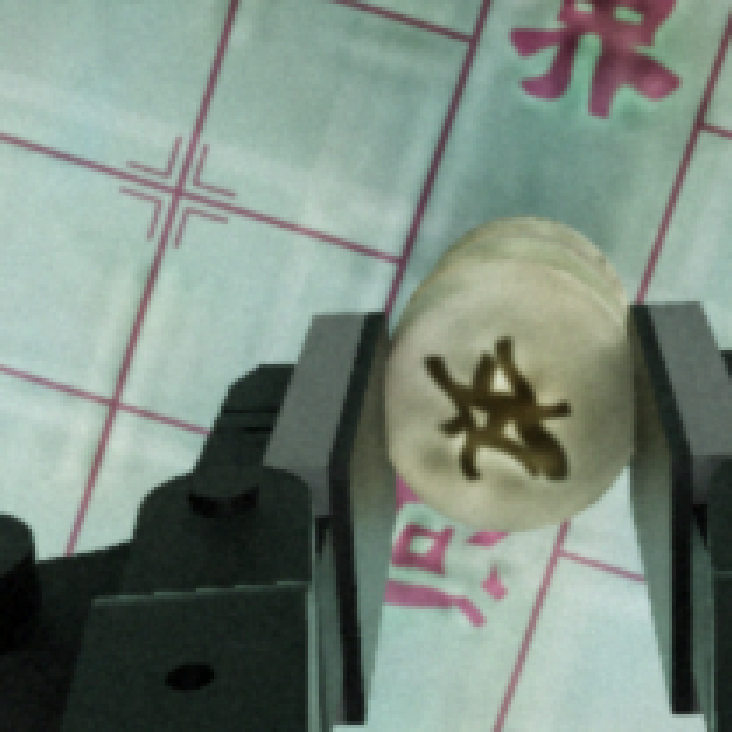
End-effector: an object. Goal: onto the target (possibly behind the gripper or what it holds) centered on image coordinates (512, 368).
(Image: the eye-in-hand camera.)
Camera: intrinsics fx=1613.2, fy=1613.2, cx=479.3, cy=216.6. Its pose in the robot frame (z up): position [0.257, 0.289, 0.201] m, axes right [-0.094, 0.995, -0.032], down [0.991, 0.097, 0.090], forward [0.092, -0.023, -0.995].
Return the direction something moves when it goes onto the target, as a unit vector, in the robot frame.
[0.00, 0.00, -1.00]
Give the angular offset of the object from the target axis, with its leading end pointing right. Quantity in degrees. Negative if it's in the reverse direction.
-1
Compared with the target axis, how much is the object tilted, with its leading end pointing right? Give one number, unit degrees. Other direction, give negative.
-1
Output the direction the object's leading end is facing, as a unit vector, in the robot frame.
[-0.13, -0.04, -0.99]
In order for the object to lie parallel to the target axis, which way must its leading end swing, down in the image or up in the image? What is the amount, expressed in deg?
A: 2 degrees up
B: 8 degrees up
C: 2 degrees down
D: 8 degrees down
D
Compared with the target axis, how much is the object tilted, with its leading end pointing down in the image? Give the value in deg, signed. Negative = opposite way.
-8
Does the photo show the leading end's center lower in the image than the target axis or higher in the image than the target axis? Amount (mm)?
Lower, 0.2 mm
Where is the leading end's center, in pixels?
(509, 378)
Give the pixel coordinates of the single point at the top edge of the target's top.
(512, 246)
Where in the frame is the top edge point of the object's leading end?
(509, 256)
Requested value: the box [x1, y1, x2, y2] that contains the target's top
[390, 246, 634, 487]
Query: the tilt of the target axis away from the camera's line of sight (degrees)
11 degrees
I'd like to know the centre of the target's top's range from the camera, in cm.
16.5 cm
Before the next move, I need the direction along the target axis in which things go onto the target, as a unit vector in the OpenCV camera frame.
[0.03, -0.09, 1.00]
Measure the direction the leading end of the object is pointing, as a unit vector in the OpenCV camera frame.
[0.01, -0.22, 0.98]
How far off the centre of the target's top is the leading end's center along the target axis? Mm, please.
Can't tell exactly when looking along the axis: probably 0 to 16 mm. A side view would help.
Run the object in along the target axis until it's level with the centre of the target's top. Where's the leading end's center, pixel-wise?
(509, 370)
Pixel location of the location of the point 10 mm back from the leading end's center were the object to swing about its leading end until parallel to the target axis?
(507, 398)
